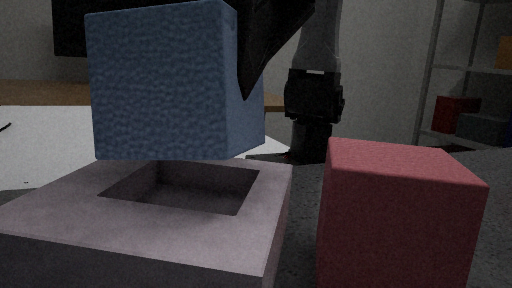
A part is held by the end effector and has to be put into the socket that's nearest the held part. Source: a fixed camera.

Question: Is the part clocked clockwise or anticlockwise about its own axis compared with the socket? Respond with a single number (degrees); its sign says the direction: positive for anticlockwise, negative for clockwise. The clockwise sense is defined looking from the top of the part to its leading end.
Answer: -5
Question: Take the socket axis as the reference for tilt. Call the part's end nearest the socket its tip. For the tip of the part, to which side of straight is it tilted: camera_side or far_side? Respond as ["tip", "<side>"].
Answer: ["tip", "camera_side"]
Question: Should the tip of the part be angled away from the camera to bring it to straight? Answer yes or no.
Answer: yes
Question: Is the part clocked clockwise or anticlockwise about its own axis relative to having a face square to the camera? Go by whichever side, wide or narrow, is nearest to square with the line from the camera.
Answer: Clockwise
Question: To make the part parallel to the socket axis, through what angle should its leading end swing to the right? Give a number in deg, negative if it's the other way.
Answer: -5
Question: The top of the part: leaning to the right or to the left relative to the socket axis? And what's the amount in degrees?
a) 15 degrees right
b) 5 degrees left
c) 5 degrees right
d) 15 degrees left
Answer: b
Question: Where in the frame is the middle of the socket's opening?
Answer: (189, 181)
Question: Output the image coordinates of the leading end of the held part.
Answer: (190, 151)
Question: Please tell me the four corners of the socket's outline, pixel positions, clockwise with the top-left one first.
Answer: (95, 195), (157, 157), (260, 170), (235, 216)
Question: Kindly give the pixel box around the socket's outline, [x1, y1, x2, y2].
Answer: [95, 157, 260, 216]
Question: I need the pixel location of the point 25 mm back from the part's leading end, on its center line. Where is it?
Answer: (187, 94)
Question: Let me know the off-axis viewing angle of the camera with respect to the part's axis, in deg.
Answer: 84
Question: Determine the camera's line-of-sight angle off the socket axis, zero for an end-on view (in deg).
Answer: 70
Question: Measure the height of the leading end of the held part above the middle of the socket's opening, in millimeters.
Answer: 14
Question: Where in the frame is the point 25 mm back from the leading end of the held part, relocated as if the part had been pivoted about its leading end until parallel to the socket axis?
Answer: (192, 94)
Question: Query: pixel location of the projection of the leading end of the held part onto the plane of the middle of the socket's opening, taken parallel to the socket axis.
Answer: (189, 181)
